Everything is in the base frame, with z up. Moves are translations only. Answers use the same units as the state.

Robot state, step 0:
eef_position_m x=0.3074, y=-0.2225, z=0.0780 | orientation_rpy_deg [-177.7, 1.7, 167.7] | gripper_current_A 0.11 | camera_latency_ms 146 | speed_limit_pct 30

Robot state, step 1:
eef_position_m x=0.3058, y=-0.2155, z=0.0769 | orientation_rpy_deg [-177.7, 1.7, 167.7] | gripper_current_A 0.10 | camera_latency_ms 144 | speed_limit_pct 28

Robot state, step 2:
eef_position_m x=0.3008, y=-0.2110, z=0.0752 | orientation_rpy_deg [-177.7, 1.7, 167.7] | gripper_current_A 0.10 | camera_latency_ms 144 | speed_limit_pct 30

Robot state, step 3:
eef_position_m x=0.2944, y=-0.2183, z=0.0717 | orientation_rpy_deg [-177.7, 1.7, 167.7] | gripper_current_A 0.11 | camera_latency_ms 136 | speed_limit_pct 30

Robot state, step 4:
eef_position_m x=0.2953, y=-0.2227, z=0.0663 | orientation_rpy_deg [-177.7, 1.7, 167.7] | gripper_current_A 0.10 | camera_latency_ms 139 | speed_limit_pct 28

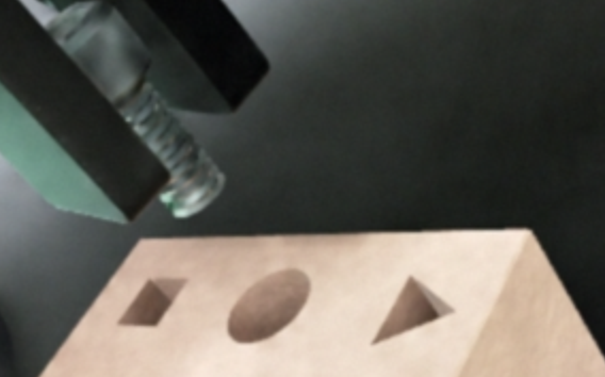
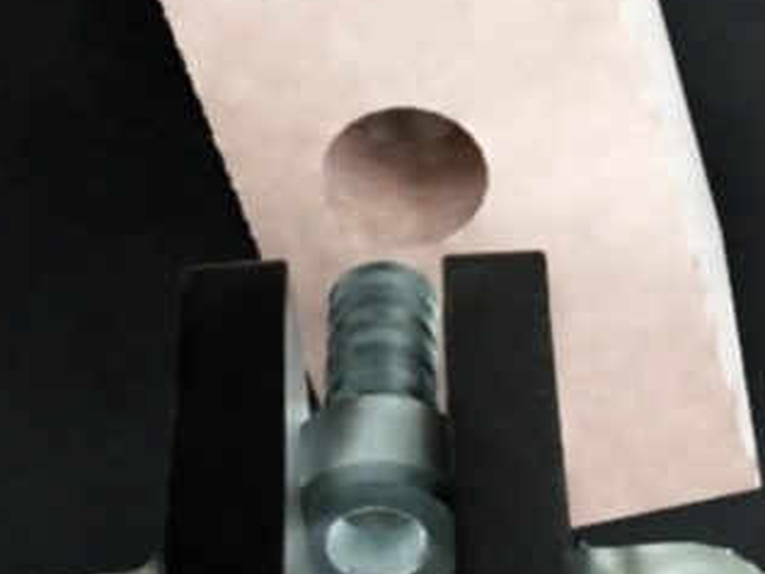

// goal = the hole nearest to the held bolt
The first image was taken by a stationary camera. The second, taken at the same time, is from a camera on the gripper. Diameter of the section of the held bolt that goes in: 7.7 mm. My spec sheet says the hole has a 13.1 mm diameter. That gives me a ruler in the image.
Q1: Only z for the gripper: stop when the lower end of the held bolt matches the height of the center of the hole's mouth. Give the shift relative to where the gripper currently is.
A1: x=0.0000, y=0.0000, z=-0.0200
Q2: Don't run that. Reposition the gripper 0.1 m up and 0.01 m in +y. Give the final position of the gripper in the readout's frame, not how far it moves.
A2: x=0.2953, y=-0.2127, z=0.1663
